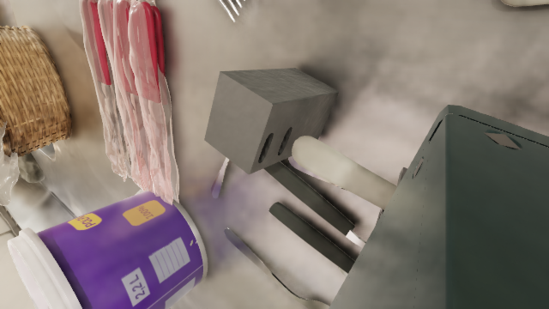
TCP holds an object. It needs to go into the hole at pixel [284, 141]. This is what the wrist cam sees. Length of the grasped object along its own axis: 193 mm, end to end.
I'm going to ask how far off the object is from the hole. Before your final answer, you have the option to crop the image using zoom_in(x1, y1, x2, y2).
zoom_in(230, 70, 430, 270)
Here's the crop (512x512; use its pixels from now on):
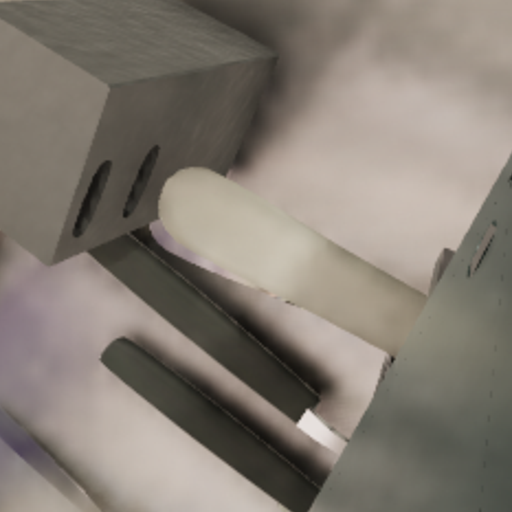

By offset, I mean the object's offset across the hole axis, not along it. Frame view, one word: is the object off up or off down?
up

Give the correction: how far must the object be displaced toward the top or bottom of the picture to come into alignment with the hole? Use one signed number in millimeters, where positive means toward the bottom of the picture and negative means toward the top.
+1.4 mm

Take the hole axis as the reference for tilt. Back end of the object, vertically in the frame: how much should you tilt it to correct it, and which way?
4°, down

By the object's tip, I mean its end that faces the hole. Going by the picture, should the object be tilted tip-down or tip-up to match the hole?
tip-up

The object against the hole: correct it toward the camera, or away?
away

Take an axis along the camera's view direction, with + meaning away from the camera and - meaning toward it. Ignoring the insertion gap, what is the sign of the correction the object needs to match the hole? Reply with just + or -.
+
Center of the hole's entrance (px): (141, 182)
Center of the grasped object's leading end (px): (162, 189)
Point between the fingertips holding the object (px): (472, 328)
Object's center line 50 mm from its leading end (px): (365, 302)
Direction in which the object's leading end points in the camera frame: [-0.79, -0.47, 0.40]
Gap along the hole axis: 8.9 mm
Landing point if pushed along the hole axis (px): (133, 170)
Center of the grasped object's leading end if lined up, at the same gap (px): (169, 201)
